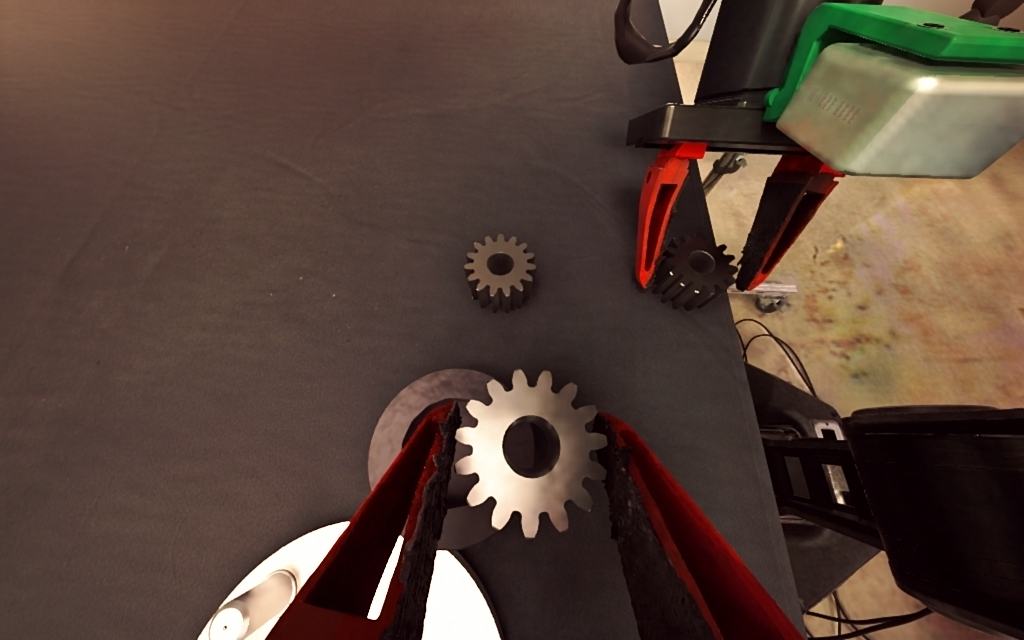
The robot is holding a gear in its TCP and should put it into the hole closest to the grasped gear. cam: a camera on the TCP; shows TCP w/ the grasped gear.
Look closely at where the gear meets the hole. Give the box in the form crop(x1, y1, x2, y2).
crop(280, 180, 740, 640)
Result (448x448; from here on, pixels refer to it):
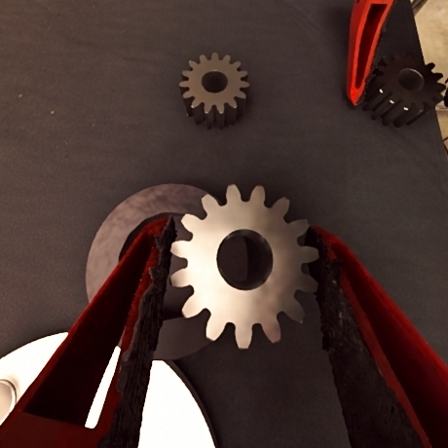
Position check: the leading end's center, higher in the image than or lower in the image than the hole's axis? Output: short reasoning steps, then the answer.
Leading end at (239, 257), hole at (167, 262)
Gap along the axis ≈ 26.5 mm
Pushed straight in, it lands at (236, 256)
Its miss has a component of 6.4 px toward the top of the picture
Scale that way ≈ 2.47 px/mm
Offset = 6.4 / 2.47 = 2.6 mm
Final answer: Higher
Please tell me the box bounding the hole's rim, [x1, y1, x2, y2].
[117, 212, 216, 320]
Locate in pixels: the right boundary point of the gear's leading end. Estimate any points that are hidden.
(298, 257)
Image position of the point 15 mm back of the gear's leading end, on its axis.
(242, 258)
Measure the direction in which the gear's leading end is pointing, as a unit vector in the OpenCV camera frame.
[-0.01, 0.37, 0.93]
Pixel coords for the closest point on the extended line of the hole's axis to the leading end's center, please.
(154, 265)
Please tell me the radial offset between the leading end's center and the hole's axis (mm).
30.2
